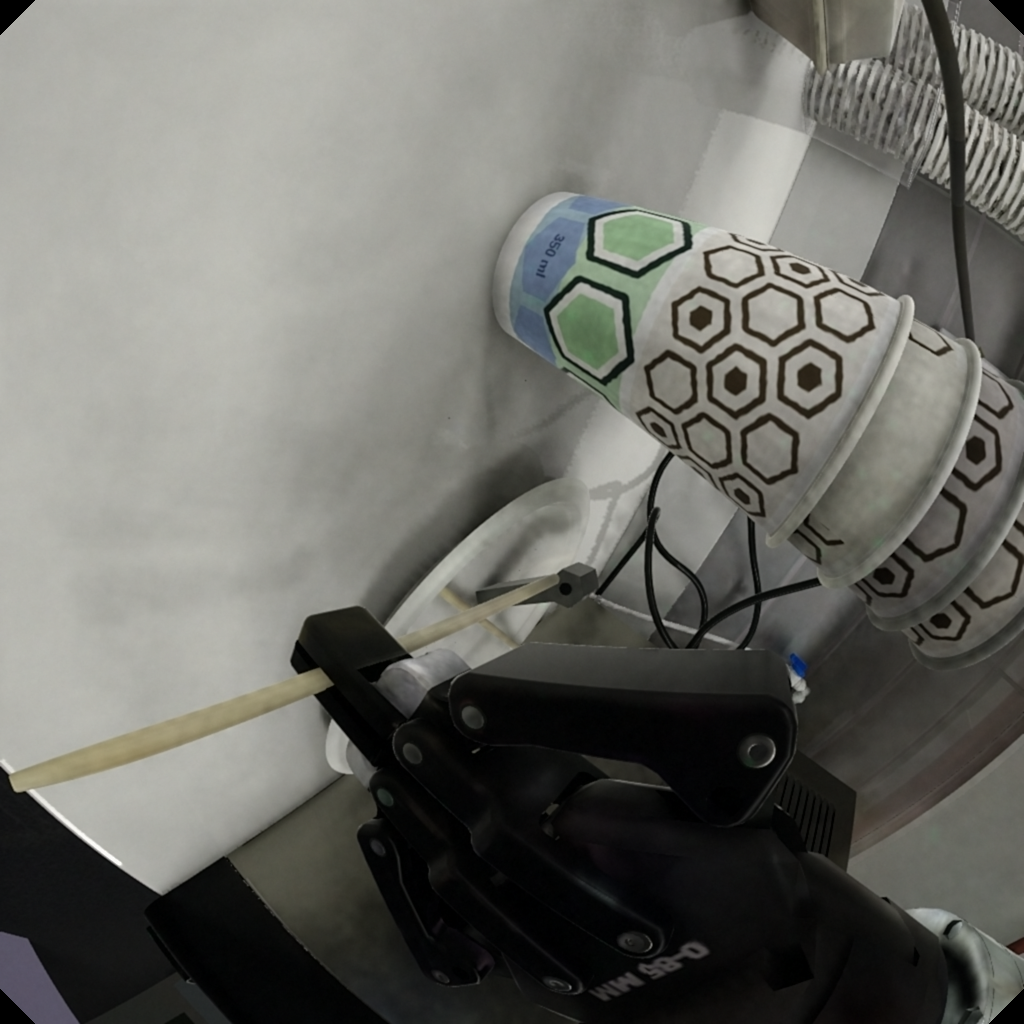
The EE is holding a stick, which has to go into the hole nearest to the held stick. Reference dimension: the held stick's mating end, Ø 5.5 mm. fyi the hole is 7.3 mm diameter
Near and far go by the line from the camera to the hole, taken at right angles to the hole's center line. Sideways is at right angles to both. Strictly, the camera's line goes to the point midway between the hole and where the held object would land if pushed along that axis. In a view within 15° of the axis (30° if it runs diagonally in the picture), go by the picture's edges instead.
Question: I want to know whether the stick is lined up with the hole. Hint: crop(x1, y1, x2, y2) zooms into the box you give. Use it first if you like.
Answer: crop(520, 520, 620, 620)
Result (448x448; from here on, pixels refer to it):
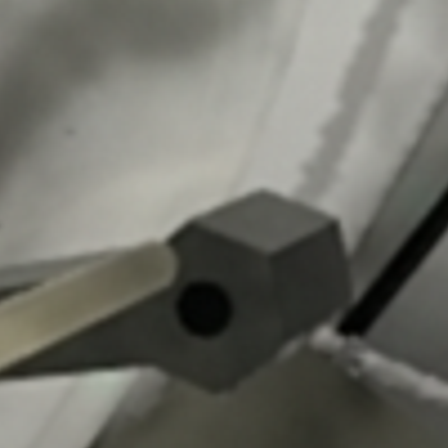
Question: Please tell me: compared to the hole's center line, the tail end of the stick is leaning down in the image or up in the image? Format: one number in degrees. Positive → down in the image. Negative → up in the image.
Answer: +0.4
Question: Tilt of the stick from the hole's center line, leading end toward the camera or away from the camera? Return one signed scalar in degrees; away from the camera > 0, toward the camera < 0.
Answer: -0.4
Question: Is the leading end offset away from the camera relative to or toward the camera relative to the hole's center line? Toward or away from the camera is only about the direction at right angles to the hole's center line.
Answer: Toward
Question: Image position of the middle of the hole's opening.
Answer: (203, 309)
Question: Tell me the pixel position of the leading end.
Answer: (155, 263)
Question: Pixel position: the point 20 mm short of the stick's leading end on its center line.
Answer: (80, 297)
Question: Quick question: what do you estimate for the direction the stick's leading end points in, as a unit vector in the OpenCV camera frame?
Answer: [0.46, -0.05, 0.89]
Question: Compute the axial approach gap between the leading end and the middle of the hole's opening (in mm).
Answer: 28.1
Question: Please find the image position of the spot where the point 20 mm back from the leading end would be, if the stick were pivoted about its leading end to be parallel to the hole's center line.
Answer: (80, 296)
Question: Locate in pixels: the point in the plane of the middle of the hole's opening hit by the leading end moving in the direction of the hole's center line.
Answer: (242, 224)
